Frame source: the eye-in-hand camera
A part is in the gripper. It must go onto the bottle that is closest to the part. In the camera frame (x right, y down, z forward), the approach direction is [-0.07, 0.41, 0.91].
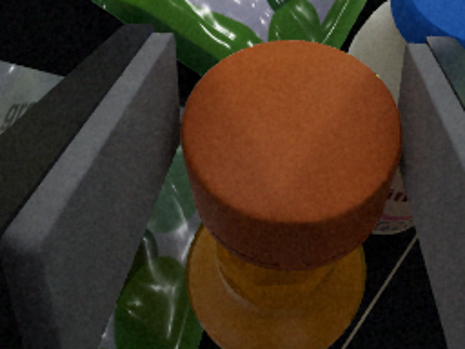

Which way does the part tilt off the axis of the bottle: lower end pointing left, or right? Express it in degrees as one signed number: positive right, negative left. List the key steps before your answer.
Lower end at (290, 178)
10 mm back along its center line: (292, 148)
If it were straight, that would be at (293, 156)
The difference has a component of 1.4 px left
At about 6.55 px/mm, that's 1.4 / 6.55 = 0.2 mm
Its top leans asin(0.2 / 10) = 1° that way, so its lower end points right
=> 1
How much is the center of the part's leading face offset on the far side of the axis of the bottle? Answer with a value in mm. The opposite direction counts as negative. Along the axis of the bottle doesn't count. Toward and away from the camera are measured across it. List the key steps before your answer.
Lower end at (290, 178), bottle at (278, 230)
Gap along the axis ≈ 26.7 mm
Pushed straight on, it lands at (286, 221)
Its miss has a component of 9.4 px farther from the camera
Scale that way ≈ 4.7 px/mm
Offset = 9.4 / 4.7 = 2.0 mm
=> 2.0
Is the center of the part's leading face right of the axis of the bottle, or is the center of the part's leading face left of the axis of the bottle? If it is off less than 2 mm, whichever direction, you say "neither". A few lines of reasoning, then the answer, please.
Lower end at (290, 178), bottle at (278, 230)
Gap along the axis ≈ 26.7 mm
Pushed straight on, it lands at (286, 221)
Its miss has a component of 7.4 px right
Scale that way ≈ 4.8 px/mm
Offset = 7.4 / 4.8 = 1.5 mm
=> neither
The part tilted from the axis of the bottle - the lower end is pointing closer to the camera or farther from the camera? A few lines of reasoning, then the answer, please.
If it were straight, the part would be seen about 20° from end-on
It's seen about 28° from end-on
Its top leans 28 - 20 = 8° farther from the camera, so its lower end points closer to the camera
=> Closer
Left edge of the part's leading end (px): (193, 172)
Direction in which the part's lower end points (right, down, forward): [-0.06, 0.53, 0.84]
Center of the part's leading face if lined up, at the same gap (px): (280, 189)
